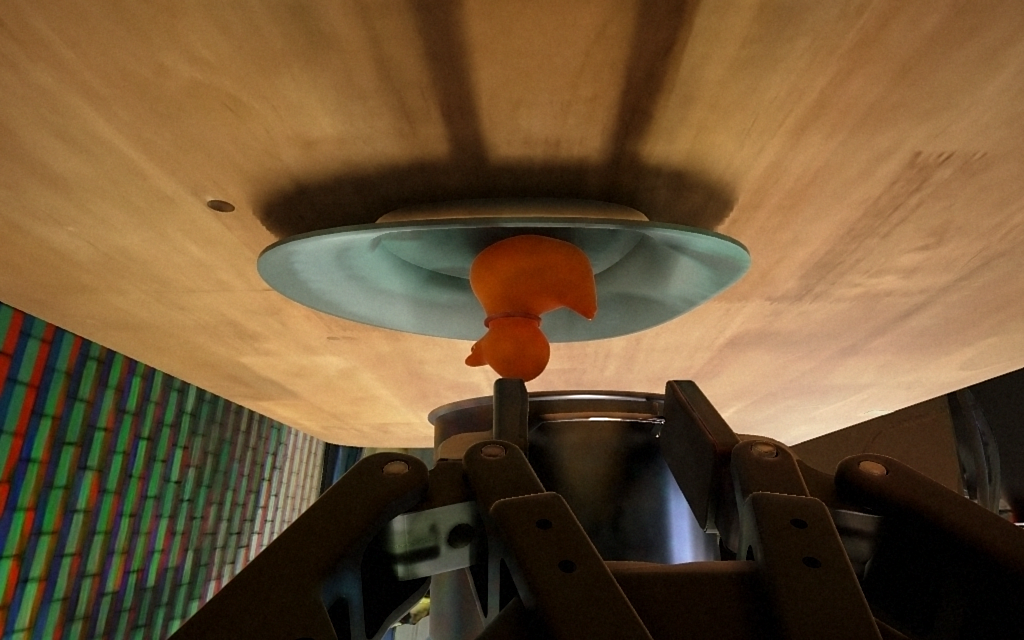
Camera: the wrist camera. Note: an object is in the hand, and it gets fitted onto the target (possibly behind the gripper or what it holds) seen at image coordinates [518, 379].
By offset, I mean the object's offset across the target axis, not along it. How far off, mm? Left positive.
-17.3 mm
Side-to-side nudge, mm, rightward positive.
-17.3 mm
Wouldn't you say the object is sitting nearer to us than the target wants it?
Yes
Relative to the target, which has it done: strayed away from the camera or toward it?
toward
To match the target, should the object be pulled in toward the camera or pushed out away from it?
Pushed out
